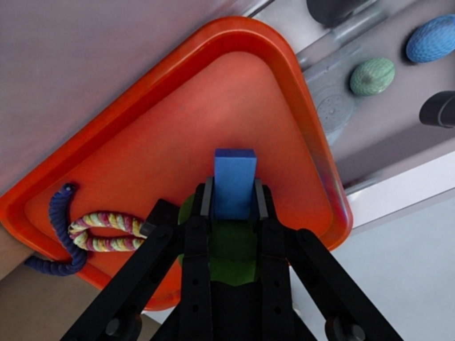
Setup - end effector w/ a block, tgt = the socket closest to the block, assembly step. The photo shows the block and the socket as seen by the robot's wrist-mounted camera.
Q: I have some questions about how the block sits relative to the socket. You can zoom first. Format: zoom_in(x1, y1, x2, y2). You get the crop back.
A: zoom_in(170, 130, 290, 250)
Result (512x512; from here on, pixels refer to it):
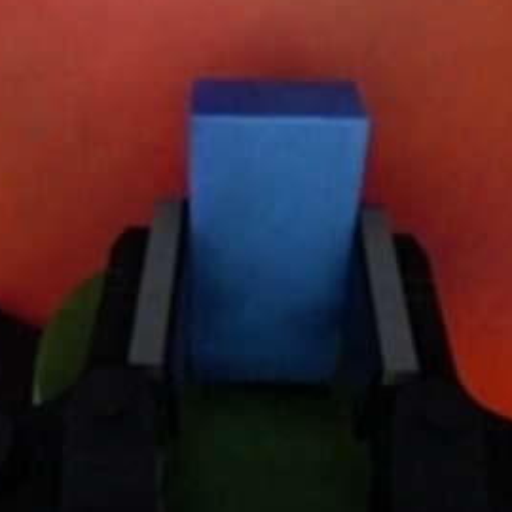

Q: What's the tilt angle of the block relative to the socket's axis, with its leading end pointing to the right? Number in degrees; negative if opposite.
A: 8

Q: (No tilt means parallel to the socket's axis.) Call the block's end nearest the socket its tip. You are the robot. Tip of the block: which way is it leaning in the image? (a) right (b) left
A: a

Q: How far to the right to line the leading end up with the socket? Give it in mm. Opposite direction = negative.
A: -1

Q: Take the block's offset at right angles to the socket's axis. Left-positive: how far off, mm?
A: -1 mm

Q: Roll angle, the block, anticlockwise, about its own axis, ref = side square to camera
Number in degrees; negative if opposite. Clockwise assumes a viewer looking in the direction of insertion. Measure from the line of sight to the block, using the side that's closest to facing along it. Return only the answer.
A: 3

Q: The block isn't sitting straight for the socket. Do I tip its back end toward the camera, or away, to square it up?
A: Away

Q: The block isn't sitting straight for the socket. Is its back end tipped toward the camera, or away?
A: Toward

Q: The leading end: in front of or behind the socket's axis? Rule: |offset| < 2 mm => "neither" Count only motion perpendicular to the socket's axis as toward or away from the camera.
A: In front

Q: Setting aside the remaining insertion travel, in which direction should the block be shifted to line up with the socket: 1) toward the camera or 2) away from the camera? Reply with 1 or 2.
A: 2
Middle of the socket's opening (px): (257, 360)
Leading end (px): (261, 357)
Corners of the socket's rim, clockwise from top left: (188, 324), (324, 345), (331, 400), (181, 377)
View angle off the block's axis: 44 deg
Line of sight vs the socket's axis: 50 deg
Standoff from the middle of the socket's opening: 3 mm
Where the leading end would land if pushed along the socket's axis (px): (258, 369)
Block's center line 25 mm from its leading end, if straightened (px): (285, 260)
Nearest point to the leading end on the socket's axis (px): (260, 349)
